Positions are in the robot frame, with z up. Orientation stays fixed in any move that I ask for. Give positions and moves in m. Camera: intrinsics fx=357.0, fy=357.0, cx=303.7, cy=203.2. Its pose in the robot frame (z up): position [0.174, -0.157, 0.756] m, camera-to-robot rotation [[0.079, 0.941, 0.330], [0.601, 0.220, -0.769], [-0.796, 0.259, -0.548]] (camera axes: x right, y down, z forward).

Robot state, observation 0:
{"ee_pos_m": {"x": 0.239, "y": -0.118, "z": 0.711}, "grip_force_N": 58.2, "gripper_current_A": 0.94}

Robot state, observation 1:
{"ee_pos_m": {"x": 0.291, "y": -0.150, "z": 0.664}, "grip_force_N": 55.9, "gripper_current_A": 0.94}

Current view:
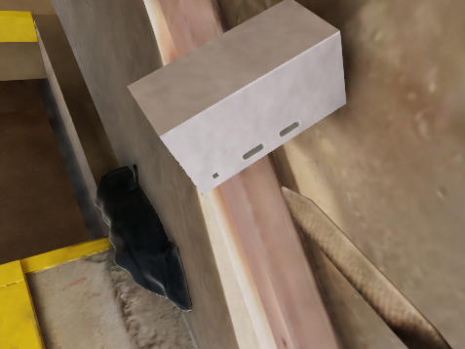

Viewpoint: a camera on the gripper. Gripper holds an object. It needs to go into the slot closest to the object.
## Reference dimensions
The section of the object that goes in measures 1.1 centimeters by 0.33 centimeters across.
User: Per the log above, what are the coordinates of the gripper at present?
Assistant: {"x": 0.291, "y": -0.150, "z": 0.664}
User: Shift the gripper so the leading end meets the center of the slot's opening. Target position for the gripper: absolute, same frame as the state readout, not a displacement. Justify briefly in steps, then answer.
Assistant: Now at {"x": 0.291, "y": -0.150, "z": 0.664}
Move by {"x": -0.012, "y": -0.027, "z": -0.003}
x: 0.291 - 0.012 = 0.279
y: -0.150 - 0.027 = -0.177
z: 0.664 - 0.003 = 0.661
Final answer: {"x": 0.279, "y": -0.177, "z": 0.661}
